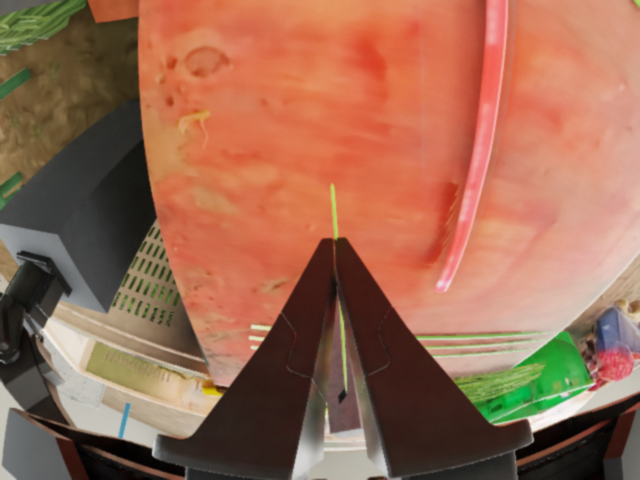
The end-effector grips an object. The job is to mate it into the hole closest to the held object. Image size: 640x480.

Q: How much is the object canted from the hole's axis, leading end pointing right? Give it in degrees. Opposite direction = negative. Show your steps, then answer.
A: Leading end at (346, 393)
50 mm back along its center line: (342, 329)
If it were straight, that would be at (310, 361)
The difference has a component of 30.0 px right
At about 2.39 px/mm, that's 30.0 / 2.39 = 12.6 mm
Its rear end leans asin(12.6 / 50) = 15° that way, so its leading end points left
=> -15

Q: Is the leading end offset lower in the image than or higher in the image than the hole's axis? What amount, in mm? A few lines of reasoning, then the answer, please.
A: Leading end at (346, 393), hole at (342, 395)
Gap along the axis ≈ 2.7 mm
Pushed straight in, it lands at (347, 394)
Its miss has a component of 0.8 px up in the image
Scale that way ≈ 1.71 px/mm
Offset = 0.8 / 1.71 = 0.5 mm
=> Higher, 0.5 mm

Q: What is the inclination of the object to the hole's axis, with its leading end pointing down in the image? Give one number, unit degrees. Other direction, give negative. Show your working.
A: Leading end at (346, 393)
50 mm back along its center line: (342, 329)
If it were straight, that would be at (310, 361)
The difference has a component of 31.1 px up in the image
At about 2.21 px/mm, that's 31.1 / 2.21 = 14.1 mm
Its rear end leans asin(14.1 / 50) = 16° that way, so its leading end points down in the image
=> 16

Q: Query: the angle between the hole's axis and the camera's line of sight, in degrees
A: 22°

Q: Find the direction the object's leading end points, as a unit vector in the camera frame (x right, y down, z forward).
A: [0.09, 0.88, 0.46]
